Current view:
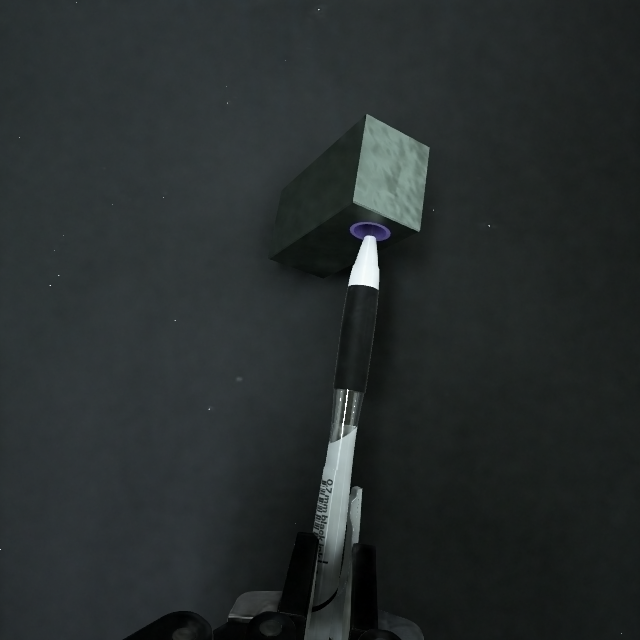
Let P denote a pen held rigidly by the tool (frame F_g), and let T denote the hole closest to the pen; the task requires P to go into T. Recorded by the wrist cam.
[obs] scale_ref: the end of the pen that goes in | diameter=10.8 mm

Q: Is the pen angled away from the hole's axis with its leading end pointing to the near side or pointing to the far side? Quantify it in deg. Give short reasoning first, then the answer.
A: If it were straight, the pen would be seen about 64° from end-on
It's seen about 69° from end-on
Its tail end leans 69 - 64 = 5° to the far side, so its leading end points to the near side
Answer: 5 deg to the near side
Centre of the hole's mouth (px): (370, 231)
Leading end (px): (370, 237)
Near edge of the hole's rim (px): (371, 224)
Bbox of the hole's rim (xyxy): [353, 224, 386, 239]
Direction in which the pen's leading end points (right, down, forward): [0.15, -0.97, 0.19]
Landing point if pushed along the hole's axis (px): (371, 229)
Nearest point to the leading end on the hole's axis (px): (368, 240)
